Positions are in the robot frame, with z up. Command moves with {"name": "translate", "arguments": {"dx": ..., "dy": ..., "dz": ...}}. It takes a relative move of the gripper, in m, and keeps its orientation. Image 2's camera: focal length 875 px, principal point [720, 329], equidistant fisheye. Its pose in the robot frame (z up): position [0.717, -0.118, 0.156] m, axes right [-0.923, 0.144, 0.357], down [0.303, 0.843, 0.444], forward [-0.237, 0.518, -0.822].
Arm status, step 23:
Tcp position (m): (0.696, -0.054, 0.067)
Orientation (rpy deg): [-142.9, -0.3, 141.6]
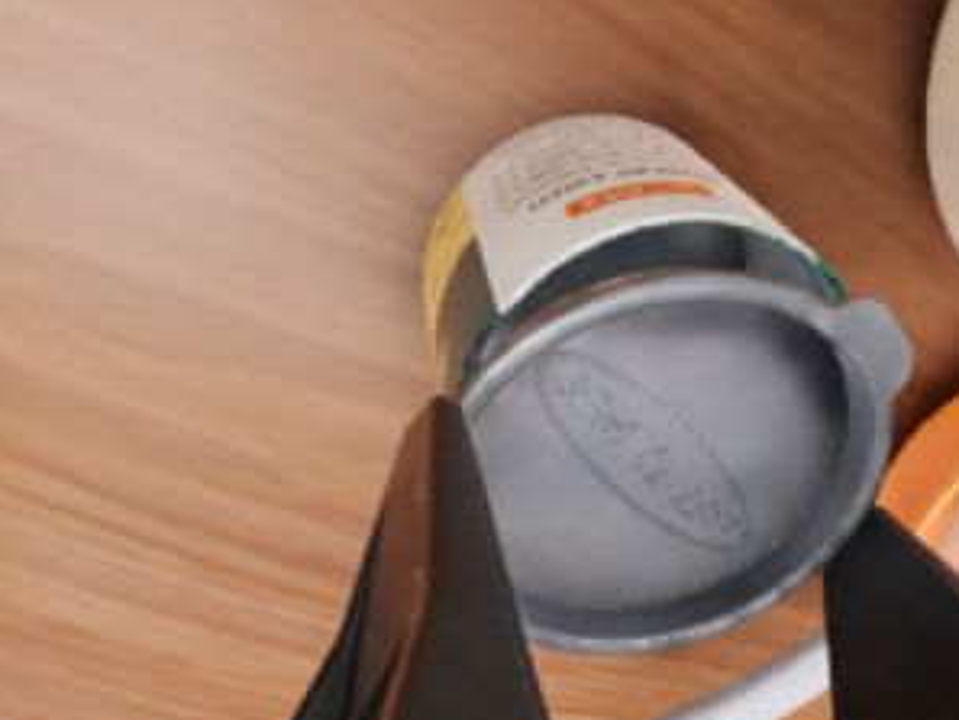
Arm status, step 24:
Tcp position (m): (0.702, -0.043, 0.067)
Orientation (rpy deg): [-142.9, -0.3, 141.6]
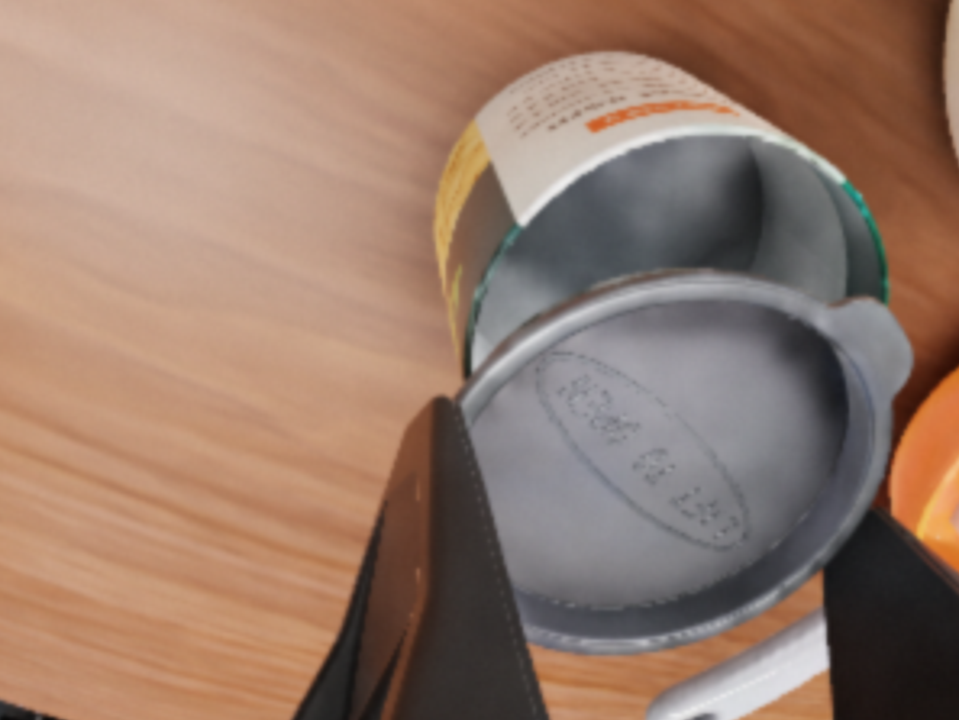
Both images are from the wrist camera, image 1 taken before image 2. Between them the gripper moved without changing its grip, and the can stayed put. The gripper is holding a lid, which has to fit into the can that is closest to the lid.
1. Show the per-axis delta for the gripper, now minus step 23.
(0.006, 0.011, 0.000)

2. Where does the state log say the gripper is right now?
(0.702, -0.043, 0.067)
